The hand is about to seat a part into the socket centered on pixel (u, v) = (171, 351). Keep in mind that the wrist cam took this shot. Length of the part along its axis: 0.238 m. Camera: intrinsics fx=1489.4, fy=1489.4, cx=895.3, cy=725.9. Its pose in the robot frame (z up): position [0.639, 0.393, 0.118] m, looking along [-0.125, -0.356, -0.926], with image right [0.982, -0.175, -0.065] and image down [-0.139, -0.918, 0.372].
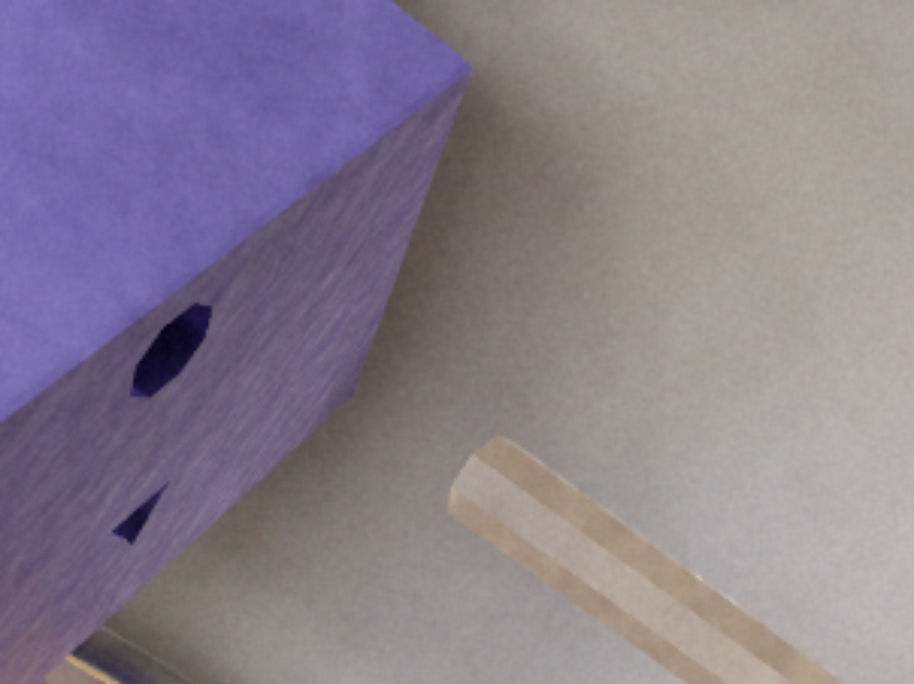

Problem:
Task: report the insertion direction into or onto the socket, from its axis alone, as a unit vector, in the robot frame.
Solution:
[-0.67, 0.74, 0.00]
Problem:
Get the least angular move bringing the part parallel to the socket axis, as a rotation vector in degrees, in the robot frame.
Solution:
[9, 8, -6]
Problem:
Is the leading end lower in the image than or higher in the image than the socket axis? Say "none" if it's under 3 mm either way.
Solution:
higher
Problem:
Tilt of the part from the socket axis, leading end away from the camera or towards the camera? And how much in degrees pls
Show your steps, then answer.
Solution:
If it were straight, the part would be seen about 82° from end-on
It's seen about 69° from end-on
Its rear end leans 82 - 69 = 13° towards the camera, so its leading end points away from the camera
Answer: away, 13°
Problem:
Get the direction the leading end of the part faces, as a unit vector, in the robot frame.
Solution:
[-0.72, 0.66, -0.20]
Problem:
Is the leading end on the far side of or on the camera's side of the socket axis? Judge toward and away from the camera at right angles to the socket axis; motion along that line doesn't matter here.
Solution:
camera's side
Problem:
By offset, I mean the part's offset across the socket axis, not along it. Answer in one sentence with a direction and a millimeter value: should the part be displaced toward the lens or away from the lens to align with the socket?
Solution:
It should be displaced 12.8 mm away from the lens.
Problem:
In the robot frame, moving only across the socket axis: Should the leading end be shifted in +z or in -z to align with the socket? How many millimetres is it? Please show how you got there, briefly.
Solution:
Move down in the image ≈ 5.7 mm, along [-0.68, -0.62, 0.39]
Move away from the camera ≈ 12.8 mm, along [-0.29, -0.26, -0.92]
z: 5.7 × 0.39 + 12.8 × -0.92 = -9.6 mm
Answer: -z, 9.6 mm
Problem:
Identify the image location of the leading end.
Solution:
[479, 475]
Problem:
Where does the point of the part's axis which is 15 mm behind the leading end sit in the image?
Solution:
[656, 602]
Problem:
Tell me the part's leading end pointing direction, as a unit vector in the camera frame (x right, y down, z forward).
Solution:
[-0.81, -0.58, 0.04]
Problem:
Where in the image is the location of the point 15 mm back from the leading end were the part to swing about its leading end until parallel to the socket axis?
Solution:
[658, 608]
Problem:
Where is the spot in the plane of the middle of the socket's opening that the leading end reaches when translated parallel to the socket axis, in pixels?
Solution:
[167, 245]
